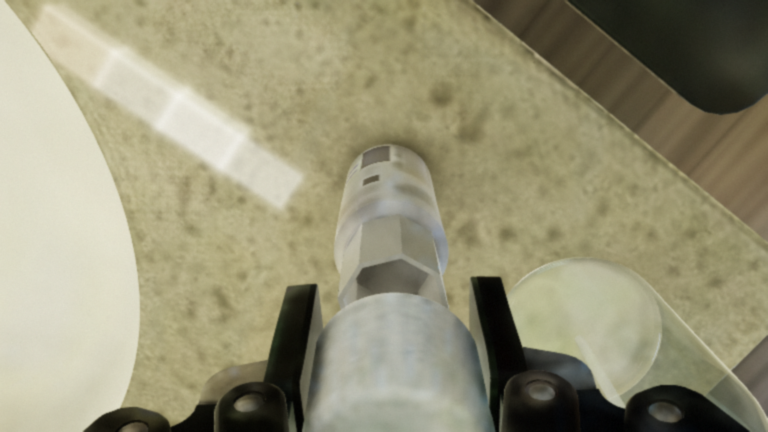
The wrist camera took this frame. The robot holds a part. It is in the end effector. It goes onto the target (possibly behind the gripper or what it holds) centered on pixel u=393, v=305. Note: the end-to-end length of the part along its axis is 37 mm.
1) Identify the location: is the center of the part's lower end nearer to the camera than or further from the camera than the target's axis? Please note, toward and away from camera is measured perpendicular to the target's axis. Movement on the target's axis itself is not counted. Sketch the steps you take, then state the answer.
Leading end at (395, 360), target at (393, 305)
Gap along the axis ≈ 35.0 mm
Pushed straight on, it lands at (393, 291)
Its miss has a component of 13.5 px nearer to the camera
Scale that way ≈ 3.42 px/mm
Offset = 13.5 / 3.42 = 3.9 mm
Answer: Nearer
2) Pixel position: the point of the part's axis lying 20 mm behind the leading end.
(395, 416)
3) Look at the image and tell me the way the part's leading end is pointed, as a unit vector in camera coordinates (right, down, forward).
[0.02, -0.34, 0.94]
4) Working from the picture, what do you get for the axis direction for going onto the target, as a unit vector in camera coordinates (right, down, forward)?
[0.00, -0.32, 0.95]
